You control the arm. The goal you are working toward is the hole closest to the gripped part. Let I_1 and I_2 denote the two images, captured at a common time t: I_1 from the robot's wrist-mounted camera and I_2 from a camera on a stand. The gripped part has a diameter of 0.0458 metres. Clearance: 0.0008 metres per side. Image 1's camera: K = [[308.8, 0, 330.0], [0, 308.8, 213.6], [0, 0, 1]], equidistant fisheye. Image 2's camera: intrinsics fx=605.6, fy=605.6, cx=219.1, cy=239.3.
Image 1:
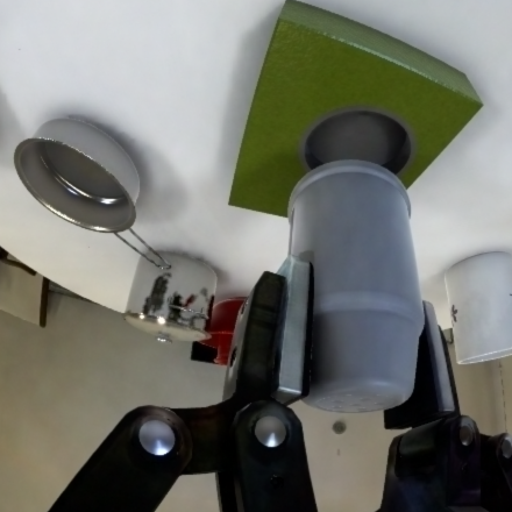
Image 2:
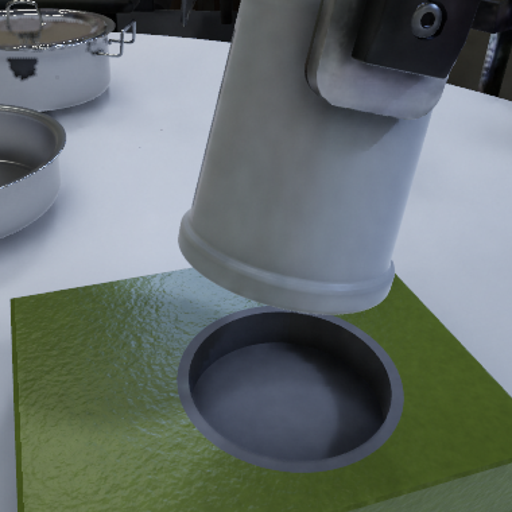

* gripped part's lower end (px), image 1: [349, 209]
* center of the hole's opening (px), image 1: [358, 153]
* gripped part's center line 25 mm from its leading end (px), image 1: [351, 260]
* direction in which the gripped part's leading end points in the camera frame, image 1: [0.01, -0.66, 0.75]
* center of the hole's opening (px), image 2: [288, 376]
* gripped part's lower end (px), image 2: [282, 260]
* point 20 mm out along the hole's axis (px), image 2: [295, 310]
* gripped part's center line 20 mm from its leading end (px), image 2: [305, 172]
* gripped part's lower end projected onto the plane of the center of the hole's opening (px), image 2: [273, 363]
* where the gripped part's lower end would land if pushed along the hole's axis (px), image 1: [346, 153]
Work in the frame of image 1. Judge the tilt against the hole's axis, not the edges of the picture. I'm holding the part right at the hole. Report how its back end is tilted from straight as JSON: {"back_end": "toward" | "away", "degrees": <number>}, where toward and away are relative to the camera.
{"back_end": "toward", "degrees": 14}
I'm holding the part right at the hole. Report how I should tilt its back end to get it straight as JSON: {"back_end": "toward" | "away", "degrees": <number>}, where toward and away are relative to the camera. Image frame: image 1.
{"back_end": "away", "degrees": 14}
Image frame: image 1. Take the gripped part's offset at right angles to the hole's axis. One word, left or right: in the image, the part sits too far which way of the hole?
left
